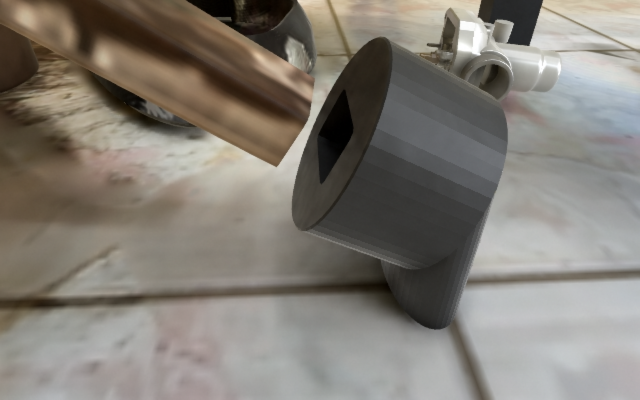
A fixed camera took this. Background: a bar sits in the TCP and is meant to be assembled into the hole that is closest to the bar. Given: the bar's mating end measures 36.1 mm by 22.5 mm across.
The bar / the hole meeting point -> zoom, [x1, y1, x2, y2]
[70, 0, 450, 380]
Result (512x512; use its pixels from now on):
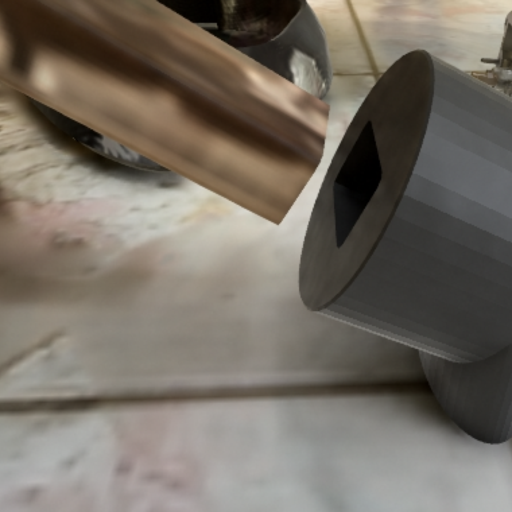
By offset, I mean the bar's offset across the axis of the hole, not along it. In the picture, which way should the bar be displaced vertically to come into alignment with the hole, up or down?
Up
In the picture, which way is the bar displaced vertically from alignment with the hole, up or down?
Down
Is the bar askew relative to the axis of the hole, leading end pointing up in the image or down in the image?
Down
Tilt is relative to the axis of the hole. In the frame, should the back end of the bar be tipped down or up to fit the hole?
down
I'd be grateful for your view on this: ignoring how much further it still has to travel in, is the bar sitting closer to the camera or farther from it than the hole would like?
farther
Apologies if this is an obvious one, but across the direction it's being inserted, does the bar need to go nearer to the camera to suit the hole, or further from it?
nearer
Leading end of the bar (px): (305, 162)
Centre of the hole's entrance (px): (354, 180)
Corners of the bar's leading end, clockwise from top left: (331, 101), (322, 160), (275, 230), (291, 163)
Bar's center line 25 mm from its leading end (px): (217, 111)
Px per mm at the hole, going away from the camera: 1.0
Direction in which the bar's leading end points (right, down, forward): [0.85, 0.44, 0.29]
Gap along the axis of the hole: 14 mm
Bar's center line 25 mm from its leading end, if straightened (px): (212, 121)
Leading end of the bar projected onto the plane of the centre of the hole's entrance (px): (351, 182)
